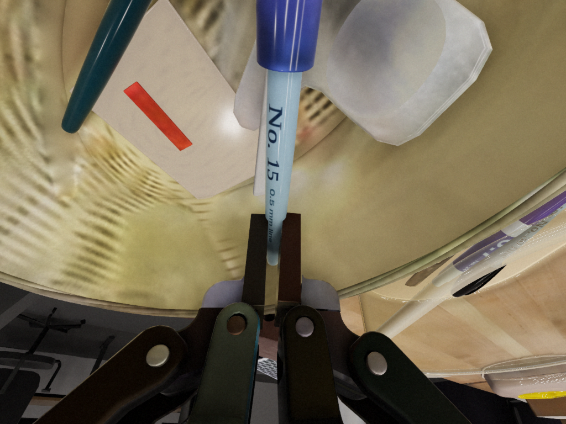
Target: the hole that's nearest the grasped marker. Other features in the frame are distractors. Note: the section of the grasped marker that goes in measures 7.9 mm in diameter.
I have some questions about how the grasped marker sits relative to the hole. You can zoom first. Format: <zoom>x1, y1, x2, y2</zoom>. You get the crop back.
<zoom>160, 220, 330, 390</zoom>
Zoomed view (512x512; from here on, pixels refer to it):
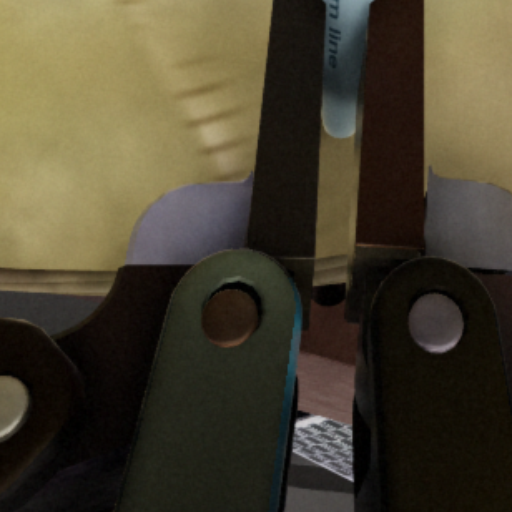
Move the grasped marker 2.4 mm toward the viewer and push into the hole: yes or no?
No. That move goes the wrong way. Move the grasped marker 2.4 mm away from the viewer. Then slide it straight in.
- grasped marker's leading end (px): (340, 126)
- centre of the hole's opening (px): (328, 283)
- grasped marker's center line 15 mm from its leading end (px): (344, 68)
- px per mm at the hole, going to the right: 4.3
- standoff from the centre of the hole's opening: 73.5 mm
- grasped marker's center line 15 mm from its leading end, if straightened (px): (345, 71)
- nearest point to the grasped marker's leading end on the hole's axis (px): (344, 113)
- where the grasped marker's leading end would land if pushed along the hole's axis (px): (325, 293)
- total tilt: 2 degrees
